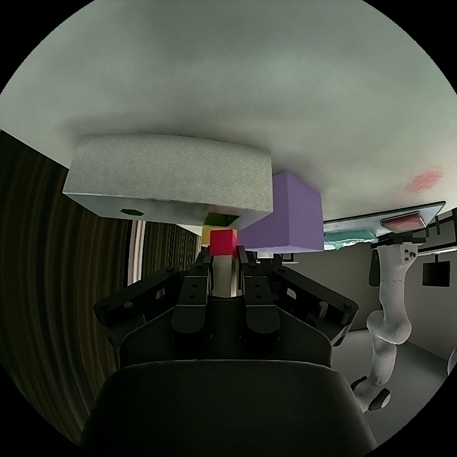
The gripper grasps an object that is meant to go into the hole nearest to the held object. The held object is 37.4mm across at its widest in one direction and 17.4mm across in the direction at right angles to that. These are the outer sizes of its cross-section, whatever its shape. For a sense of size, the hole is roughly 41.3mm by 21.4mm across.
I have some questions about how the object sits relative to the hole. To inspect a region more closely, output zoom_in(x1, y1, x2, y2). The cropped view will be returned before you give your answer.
zoom_in(170, 200, 290, 320)
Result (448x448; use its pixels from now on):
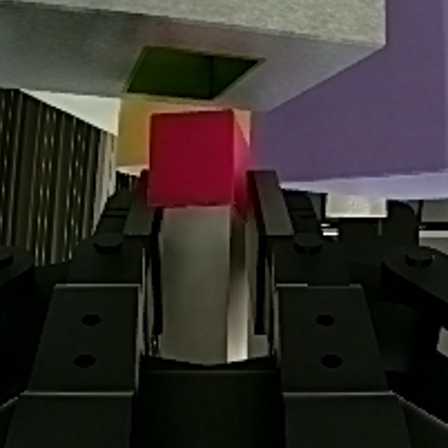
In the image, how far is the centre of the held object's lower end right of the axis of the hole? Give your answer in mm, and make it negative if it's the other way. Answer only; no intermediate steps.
5.6
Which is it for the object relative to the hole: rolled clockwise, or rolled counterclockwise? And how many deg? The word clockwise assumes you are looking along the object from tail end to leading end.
Counterclockwise, 22.9 degrees
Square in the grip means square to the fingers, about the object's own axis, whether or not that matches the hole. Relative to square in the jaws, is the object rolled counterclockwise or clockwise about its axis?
Counterclockwise
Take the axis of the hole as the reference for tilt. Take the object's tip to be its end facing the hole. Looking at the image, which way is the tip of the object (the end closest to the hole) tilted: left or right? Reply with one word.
left
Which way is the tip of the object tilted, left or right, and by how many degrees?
Left, 2.8 degrees
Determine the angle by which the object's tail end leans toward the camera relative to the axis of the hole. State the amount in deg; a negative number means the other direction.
8.5
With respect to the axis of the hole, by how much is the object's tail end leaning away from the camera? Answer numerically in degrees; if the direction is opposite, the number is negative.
-8.5
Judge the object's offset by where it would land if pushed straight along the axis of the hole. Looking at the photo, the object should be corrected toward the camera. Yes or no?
Yes
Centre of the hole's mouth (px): (184, 78)
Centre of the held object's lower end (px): (206, 137)
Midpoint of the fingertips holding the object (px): (208, 220)
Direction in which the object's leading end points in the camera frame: [-0.01, -0.94, 0.33]
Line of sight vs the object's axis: 73.1 degrees
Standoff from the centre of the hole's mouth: 11.0 mm
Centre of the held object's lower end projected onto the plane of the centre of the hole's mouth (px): (209, 90)
